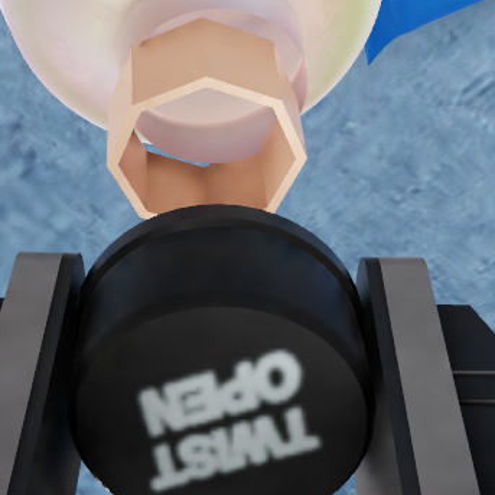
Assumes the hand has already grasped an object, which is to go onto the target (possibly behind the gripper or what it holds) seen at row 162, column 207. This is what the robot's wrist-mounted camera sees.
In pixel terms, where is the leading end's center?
(218, 334)
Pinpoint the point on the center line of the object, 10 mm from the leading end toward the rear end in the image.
(217, 386)
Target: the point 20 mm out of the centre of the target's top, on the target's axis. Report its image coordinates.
(214, 266)
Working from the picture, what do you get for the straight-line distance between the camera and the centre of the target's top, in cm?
14.1 cm
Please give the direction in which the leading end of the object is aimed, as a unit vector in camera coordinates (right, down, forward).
[0.03, -0.57, 0.82]
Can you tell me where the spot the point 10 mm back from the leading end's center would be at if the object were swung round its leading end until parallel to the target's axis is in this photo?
(223, 404)
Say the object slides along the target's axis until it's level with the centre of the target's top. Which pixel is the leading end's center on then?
(205, 145)
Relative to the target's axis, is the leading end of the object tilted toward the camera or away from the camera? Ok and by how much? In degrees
16° away
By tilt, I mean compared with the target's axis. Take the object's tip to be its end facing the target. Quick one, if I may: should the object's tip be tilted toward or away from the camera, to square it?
Toward
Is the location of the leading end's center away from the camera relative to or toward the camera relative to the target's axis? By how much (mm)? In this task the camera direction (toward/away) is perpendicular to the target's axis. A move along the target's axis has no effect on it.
2.9 mm toward
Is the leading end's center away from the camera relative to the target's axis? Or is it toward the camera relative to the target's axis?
Toward
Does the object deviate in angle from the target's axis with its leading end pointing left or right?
Right
